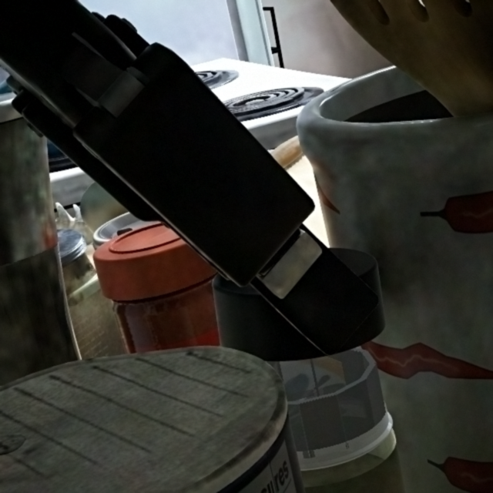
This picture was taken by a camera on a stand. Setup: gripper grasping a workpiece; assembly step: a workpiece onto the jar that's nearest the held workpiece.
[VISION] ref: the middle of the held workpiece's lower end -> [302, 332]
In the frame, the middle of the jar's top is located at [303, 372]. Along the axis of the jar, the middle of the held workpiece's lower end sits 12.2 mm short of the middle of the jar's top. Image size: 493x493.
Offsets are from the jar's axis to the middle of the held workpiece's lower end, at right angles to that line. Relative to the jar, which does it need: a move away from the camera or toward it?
toward

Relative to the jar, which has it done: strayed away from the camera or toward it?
away

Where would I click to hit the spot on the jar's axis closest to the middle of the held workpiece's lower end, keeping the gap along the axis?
[295, 335]

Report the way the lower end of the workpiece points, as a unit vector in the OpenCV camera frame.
[0.15, 0.96, 0.24]

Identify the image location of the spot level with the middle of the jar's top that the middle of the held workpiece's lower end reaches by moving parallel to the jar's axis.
[310, 369]

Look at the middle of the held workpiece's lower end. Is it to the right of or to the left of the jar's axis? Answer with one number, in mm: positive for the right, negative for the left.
2.1

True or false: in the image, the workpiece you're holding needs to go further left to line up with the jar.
True

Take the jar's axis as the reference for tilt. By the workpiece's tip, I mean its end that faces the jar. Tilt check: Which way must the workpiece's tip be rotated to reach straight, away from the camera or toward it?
The tip must be rotated 2° away from the camera.

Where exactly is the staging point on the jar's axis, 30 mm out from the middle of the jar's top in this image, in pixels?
[284, 280]

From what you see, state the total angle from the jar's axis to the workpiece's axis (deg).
4
